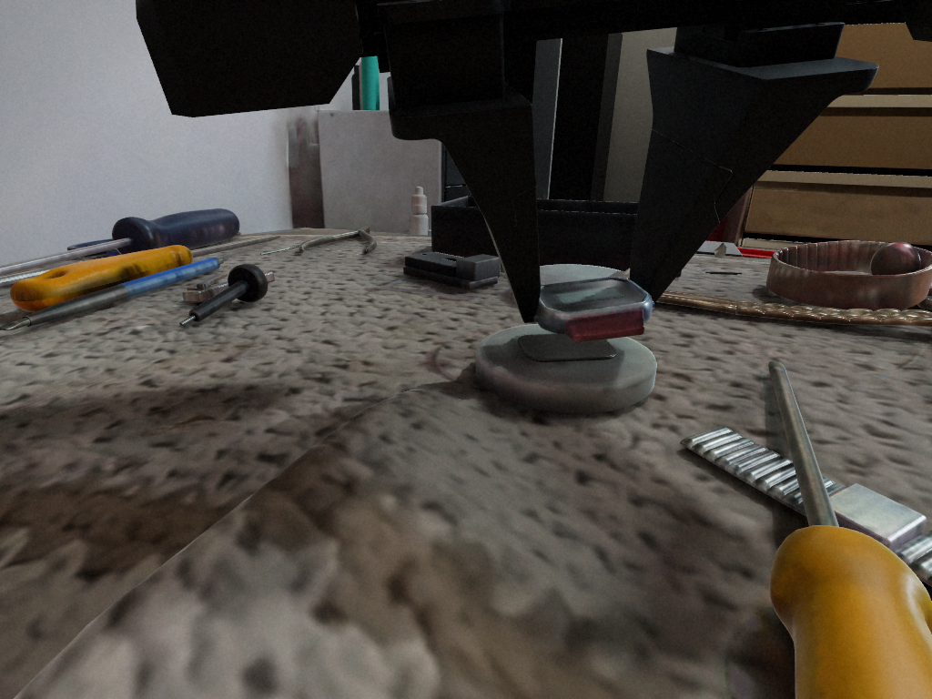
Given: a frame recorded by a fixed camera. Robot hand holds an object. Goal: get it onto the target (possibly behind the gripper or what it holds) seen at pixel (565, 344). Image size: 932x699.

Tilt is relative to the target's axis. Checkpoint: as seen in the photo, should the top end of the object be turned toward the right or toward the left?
right
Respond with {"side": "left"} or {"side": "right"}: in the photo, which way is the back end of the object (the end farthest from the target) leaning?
{"side": "left"}
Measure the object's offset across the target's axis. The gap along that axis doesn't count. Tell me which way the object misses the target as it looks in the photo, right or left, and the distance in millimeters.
Right, 6.4 millimeters
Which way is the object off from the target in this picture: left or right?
right
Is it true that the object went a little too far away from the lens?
Yes
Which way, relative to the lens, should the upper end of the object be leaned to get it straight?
Away from the lens
